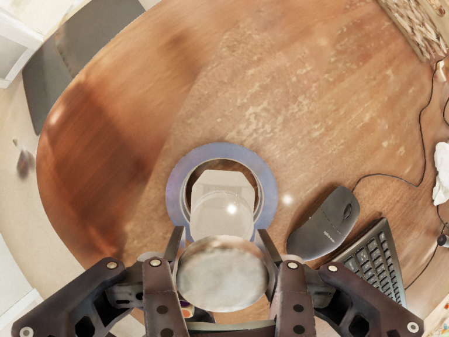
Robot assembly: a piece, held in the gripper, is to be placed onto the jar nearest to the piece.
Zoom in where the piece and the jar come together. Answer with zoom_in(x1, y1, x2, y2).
zoom_in(110, 147, 300, 337)
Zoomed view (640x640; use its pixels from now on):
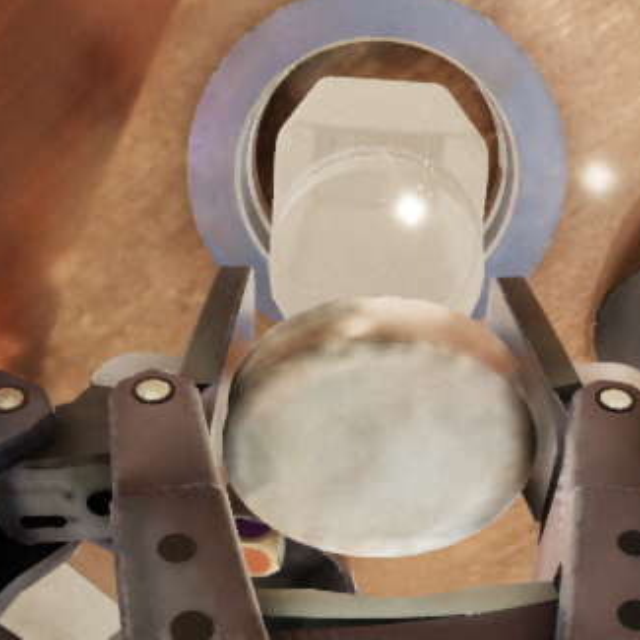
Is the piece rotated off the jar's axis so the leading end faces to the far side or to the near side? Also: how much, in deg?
Near side, 6 deg
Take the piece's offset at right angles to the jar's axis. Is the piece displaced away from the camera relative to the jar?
Yes
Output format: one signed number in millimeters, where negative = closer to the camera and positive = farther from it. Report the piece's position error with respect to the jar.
16.6
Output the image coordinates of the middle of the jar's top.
(376, 273)
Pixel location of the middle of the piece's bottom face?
(378, 419)
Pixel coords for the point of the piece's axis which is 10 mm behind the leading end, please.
(378, 464)
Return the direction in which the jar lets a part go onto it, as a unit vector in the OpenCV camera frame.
[-0.01, -0.10, 0.99]
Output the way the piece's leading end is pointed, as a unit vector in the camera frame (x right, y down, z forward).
[-0.02, -0.20, 0.98]
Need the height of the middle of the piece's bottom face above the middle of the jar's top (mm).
18.9 mm
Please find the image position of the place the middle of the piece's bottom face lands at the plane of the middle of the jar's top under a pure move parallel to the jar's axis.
(378, 359)
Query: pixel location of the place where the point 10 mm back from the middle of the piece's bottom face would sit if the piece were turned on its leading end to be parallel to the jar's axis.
(378, 459)
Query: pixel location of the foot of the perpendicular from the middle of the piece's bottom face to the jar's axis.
(375, 324)
